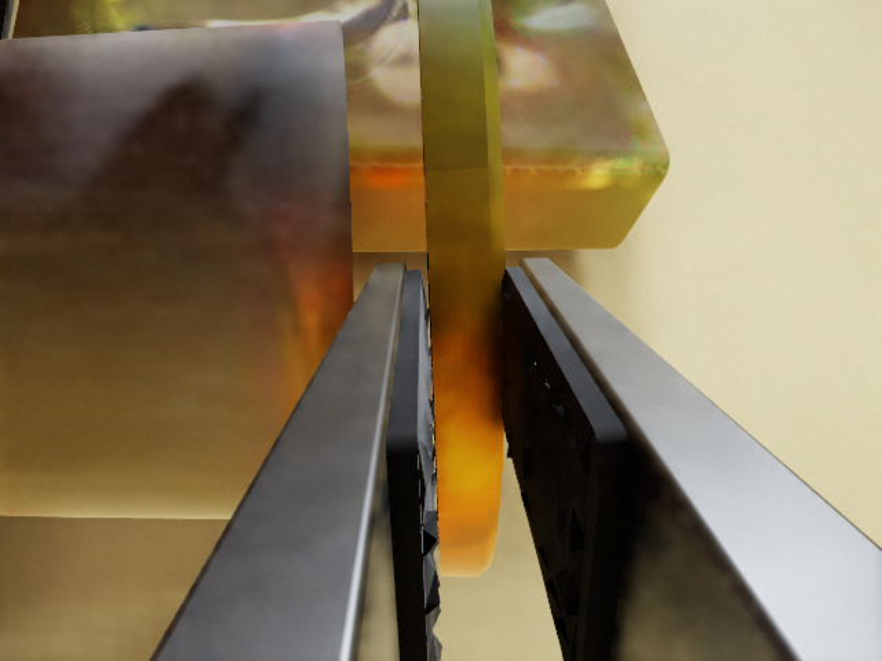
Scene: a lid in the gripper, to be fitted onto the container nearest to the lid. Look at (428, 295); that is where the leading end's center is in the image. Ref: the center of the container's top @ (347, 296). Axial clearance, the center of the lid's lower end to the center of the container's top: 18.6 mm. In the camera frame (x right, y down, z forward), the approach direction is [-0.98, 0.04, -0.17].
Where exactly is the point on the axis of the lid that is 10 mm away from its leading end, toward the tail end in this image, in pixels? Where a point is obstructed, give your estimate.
(471, 293)

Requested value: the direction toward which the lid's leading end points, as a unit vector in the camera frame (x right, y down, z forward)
[-1.00, 0.04, -0.02]

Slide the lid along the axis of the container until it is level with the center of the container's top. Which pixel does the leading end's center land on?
(349, 297)

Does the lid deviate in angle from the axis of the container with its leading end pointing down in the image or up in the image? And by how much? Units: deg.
0.7° down

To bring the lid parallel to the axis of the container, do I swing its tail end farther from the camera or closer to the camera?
farther

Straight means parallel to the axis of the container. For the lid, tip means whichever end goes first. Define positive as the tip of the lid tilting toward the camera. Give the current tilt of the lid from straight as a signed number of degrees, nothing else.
-8.8
